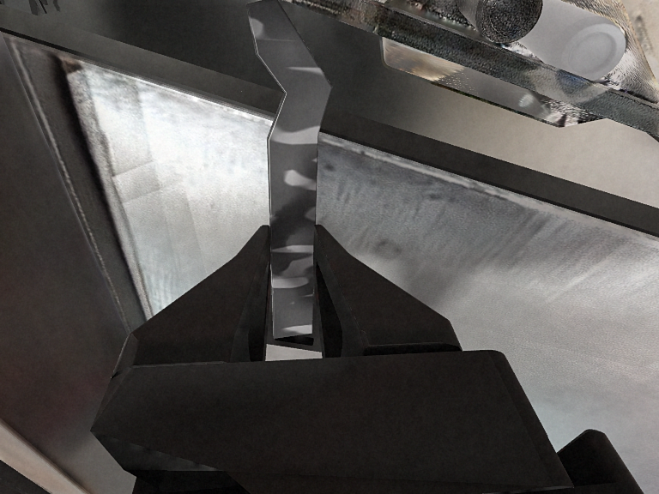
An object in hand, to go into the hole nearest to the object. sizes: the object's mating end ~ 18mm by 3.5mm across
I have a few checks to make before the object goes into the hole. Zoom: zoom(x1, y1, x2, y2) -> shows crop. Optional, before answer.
zoom(220, 210, 390, 380)
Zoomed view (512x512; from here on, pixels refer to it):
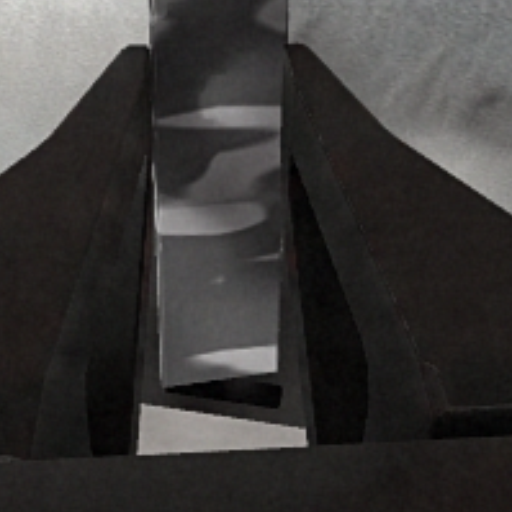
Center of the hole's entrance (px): [221, 388]
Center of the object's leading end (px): [219, 373]
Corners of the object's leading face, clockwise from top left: [160, 373], [274, 357], [278, 373], [162, 389]
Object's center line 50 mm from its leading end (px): [219, 96]
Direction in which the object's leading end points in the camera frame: [-0.05, 0.85, 0.53]
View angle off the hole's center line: 33.0°
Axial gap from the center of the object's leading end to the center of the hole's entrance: 1.5 mm
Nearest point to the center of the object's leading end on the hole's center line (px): [222, 382]
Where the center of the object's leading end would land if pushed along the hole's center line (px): [219, 379]
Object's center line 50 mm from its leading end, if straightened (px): [225, 140]

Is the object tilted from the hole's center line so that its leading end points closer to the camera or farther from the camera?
Closer

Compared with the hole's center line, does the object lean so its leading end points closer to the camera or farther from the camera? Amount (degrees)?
Closer, 10.5°

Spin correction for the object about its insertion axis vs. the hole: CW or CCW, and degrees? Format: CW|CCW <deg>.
CW 19.4

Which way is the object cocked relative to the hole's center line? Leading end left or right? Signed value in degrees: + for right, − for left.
+1.1

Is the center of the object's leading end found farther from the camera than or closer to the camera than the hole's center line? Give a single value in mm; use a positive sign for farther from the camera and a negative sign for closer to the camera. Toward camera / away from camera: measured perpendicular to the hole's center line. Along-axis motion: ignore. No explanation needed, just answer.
+1.7

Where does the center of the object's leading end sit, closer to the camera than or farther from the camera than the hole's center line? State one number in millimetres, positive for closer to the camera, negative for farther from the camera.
-1.7

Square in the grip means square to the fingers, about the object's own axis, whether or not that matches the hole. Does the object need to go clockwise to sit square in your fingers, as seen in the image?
Yes

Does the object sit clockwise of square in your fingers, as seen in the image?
No
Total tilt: 10.5°
